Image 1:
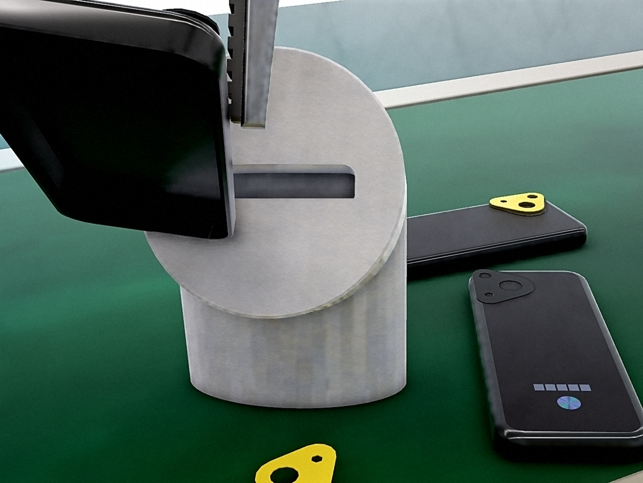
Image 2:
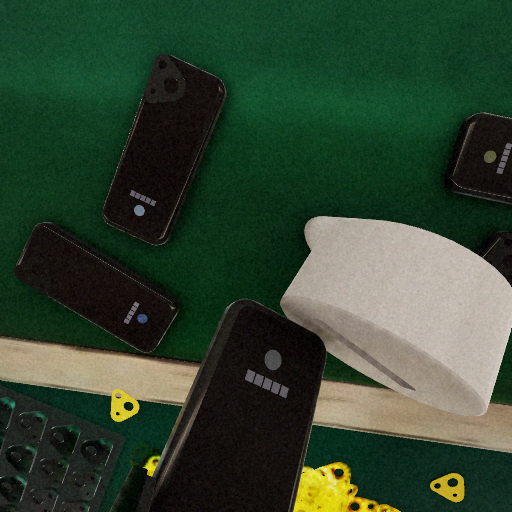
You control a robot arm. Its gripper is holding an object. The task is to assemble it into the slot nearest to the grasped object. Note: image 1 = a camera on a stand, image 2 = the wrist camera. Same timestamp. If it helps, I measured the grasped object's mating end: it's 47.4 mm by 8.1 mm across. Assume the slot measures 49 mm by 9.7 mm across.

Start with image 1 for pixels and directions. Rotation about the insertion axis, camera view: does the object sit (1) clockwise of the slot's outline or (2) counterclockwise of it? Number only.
1

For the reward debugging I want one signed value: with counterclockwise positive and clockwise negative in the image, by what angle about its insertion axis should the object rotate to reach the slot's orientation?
6°

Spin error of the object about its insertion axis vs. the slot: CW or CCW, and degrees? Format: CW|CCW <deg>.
CW 6

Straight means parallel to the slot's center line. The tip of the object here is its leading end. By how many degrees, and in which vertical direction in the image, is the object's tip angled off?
12° down

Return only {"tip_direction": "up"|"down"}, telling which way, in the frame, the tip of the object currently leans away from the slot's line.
{"tip_direction": "down"}

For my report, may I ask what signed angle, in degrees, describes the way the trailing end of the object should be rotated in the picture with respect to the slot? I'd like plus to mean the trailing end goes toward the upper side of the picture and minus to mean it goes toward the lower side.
-12°

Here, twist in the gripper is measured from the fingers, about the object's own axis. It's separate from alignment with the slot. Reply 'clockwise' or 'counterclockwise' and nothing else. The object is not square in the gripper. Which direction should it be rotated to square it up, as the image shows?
counterclockwise

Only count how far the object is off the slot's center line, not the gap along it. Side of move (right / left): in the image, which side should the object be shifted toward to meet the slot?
Right

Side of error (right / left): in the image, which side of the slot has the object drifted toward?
Left

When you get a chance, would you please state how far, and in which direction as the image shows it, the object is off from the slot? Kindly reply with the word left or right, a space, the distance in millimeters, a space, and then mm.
left 32.1 mm

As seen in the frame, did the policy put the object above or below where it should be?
Below

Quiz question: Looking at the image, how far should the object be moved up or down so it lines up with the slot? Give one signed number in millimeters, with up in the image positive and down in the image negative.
+10.7 mm

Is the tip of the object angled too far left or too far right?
Too far left

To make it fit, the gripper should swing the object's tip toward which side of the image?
Right
